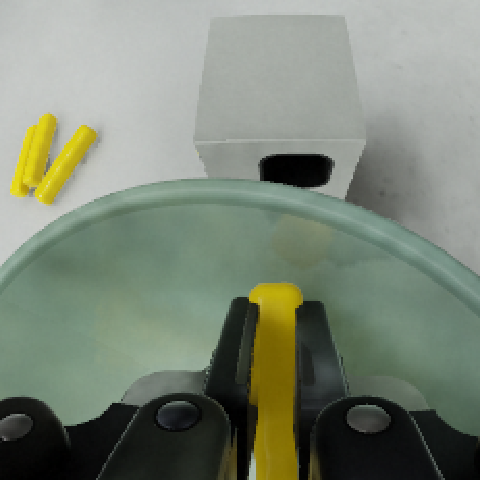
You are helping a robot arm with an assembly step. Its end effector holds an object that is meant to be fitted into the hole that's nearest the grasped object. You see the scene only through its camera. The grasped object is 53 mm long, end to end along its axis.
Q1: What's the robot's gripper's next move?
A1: Swing the object's back end 10° towards the camera, pivoting on its leading end. Move the object 5 mm right and 6 mm away from the camera. Then guide it straight in.
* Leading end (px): (275, 282)
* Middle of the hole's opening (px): (295, 172)
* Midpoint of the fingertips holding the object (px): (279, 343)
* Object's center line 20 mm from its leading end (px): (277, 372)
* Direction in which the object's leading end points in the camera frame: [-0.02, -1.00, 0.07]
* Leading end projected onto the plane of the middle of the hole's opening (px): (274, 162)
